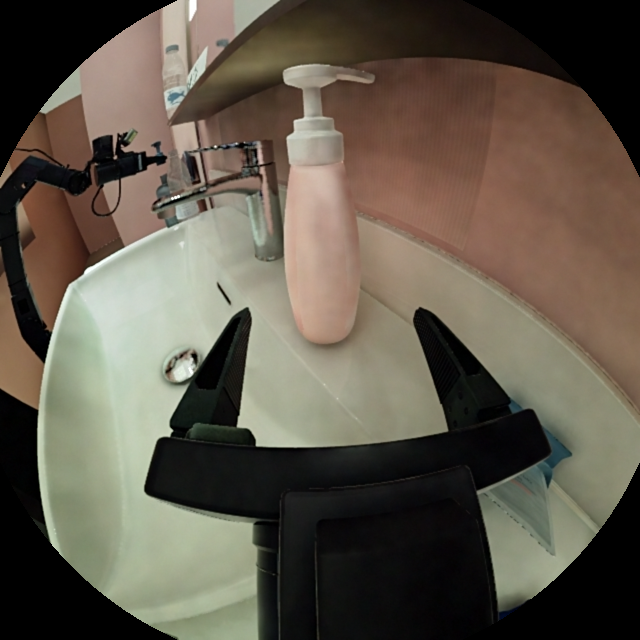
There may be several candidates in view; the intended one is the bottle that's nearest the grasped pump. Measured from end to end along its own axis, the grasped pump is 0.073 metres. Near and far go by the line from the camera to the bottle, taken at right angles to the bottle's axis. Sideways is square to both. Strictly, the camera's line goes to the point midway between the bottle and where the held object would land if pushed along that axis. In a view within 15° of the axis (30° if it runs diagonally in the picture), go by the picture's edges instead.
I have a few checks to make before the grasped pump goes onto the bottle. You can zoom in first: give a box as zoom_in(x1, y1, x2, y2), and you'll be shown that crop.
zoom_in(110, 110, 210, 210)
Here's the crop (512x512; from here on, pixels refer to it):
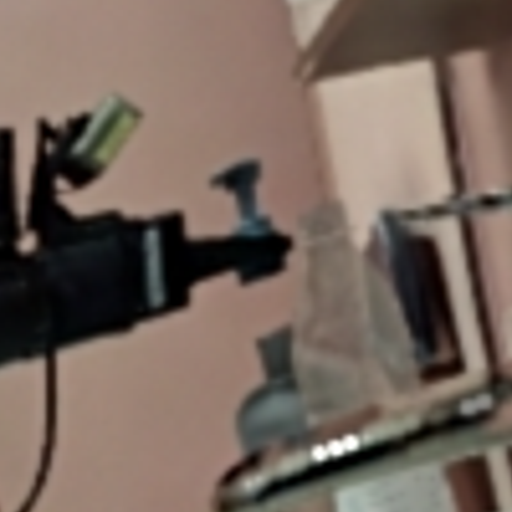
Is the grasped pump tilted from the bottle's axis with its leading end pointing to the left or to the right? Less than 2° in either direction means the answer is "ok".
ok
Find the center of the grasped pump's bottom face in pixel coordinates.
(264, 278)
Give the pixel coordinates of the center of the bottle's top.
(274, 331)
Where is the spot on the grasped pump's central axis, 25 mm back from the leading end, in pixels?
(255, 238)
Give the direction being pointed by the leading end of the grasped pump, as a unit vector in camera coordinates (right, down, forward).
[0.03, 0.70, 0.71]
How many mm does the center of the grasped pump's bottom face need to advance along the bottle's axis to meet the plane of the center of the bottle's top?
Unclear at this size: about 18 to 97 mm. A closer look would settle it.
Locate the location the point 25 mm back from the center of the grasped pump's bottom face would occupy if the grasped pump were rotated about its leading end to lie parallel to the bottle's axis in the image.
(254, 238)
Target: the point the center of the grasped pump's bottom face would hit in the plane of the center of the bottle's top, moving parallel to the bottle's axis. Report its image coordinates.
(276, 330)
